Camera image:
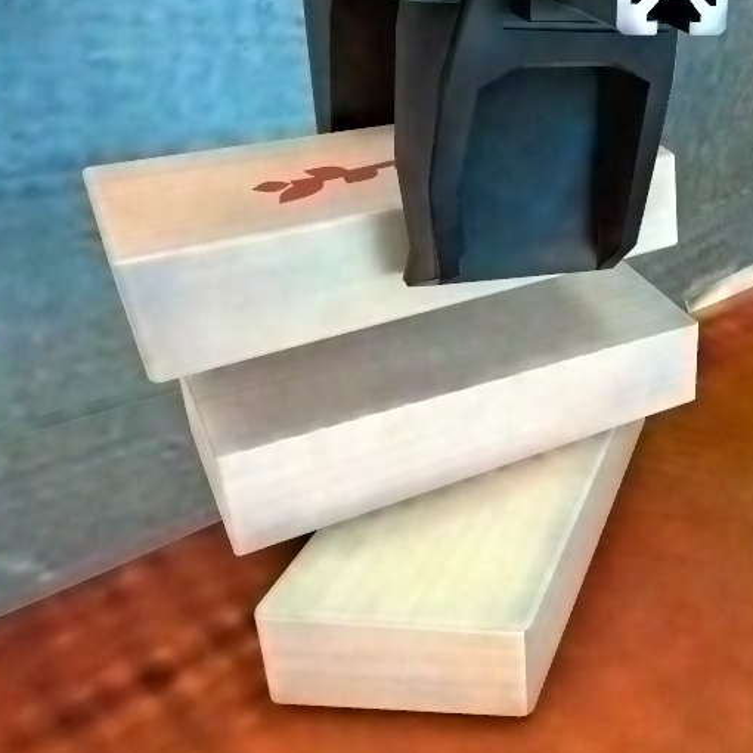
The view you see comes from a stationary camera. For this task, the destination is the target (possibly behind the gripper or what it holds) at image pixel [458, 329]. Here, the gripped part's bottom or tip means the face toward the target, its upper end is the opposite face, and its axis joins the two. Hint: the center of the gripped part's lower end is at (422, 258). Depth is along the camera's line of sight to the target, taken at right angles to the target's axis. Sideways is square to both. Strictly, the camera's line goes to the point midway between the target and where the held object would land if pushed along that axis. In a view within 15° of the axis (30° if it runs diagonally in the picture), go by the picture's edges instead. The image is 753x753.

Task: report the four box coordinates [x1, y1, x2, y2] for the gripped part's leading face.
[116, 179, 679, 387]
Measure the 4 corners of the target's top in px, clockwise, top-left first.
(166, 335), (612, 249), (702, 324), (211, 458)
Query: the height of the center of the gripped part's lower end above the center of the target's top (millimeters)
12.1 mm
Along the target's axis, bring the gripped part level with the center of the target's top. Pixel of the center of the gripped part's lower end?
(428, 336)
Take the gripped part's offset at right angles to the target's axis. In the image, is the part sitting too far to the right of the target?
No
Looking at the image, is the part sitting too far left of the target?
Yes
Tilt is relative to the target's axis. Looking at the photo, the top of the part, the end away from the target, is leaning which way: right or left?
left
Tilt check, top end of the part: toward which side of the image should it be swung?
Right
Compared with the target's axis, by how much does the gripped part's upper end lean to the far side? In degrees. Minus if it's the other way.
0
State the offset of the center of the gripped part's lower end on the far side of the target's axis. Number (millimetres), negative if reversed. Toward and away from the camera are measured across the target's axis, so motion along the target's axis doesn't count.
-1.0
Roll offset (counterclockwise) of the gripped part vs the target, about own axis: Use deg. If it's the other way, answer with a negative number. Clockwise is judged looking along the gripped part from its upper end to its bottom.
0
